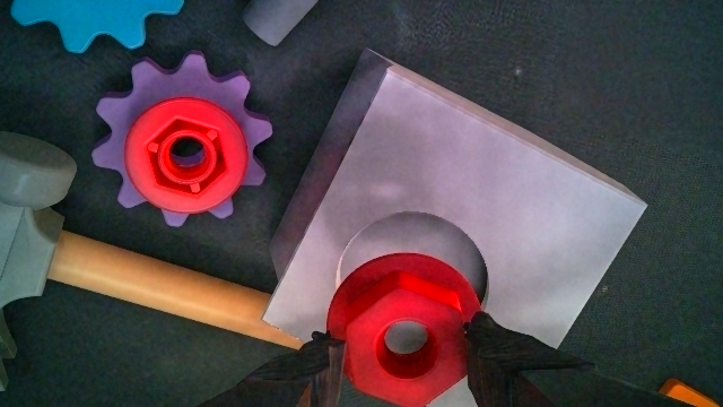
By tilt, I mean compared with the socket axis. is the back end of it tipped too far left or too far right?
right
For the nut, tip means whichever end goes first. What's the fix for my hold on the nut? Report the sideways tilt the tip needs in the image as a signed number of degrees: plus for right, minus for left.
6°
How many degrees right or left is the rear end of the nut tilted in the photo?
6° right.
